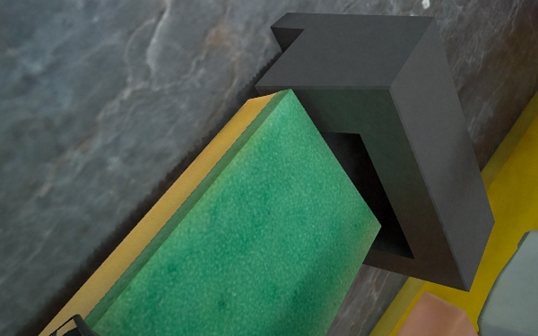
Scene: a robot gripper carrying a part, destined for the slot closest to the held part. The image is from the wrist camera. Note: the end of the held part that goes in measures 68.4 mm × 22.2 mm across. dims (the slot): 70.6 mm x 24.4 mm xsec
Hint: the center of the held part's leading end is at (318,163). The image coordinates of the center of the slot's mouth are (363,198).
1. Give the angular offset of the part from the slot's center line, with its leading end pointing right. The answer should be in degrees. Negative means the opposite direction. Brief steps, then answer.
Leading end at (318,163)
50 mm back along its center line: (244,273)
If it were straight, that would be at (243,274)
The difference has a component of 1.1 px right
At about 3.15 px/mm, that's 1.1 / 3.15 = 0.3 mm
Its back end leans asin(0.3 / 50) = 0° that way
=> 0
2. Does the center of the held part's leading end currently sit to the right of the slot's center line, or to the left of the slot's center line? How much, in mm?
left, 21.5 mm
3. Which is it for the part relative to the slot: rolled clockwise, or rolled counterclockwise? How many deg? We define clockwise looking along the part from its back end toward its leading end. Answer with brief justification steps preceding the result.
Across its leading end, its midline runs from (269,92) to (359,224)
Matched to the slot, that would run from (281,91) to (348,223)
So it's rolled about 10° counterclockwise
=> counterclockwise, 10 degrees
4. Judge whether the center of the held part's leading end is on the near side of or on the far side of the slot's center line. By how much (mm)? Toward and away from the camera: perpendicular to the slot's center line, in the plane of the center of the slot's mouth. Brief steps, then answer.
Leading end at (318,163), slot at (363,198)
Gap along the axis ≈ 3.4 mm
Pushed straight in, it lands at (322,157)
Its miss has a component of 13.1 px to the near side
Scale that way ≈ 1.36 px/mm
Offset = 13.1 / 1.36 = 9.6 mm
=> near side, 9.6 mm
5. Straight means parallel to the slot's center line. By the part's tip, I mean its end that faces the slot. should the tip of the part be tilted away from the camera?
no
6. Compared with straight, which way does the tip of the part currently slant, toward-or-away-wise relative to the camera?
Away from the camera
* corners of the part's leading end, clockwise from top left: (248,97), (291,88), (382,226), (338,223)
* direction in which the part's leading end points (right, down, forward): [0.49, -0.65, 0.59]
